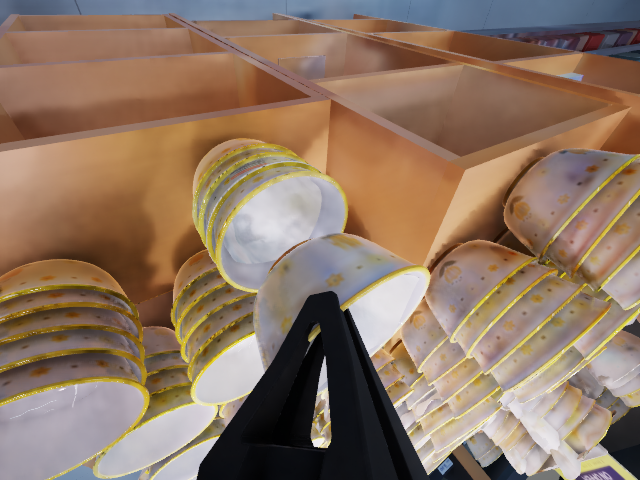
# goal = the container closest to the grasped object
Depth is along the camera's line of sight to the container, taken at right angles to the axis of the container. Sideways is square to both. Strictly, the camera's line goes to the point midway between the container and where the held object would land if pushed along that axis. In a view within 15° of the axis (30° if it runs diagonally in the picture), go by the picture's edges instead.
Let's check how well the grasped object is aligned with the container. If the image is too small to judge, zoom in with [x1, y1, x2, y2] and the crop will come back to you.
[120, 110, 410, 400]
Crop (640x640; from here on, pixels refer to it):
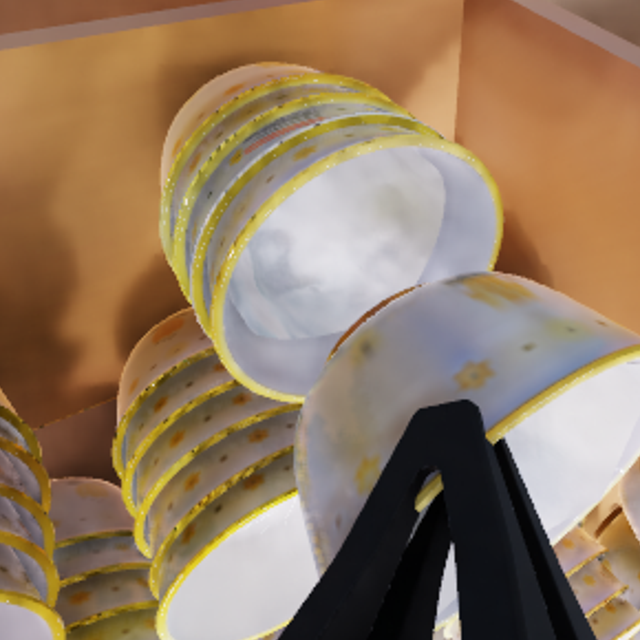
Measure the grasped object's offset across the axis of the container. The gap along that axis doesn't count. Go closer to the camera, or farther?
Farther.
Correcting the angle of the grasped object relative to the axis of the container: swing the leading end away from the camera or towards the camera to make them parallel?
away
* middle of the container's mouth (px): [375, 285]
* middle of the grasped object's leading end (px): [399, 352]
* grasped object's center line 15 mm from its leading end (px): [424, 383]
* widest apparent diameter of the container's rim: 308 px
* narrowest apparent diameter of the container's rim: 204 px
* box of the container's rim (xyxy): [224, 147, 497, 396]
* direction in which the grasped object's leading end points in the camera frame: [-0.57, -0.61, 0.55]
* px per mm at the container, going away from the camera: 1.7
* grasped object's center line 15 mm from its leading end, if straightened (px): [423, 383]
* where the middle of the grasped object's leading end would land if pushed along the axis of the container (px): [352, 291]
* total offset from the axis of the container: 0.94 cm
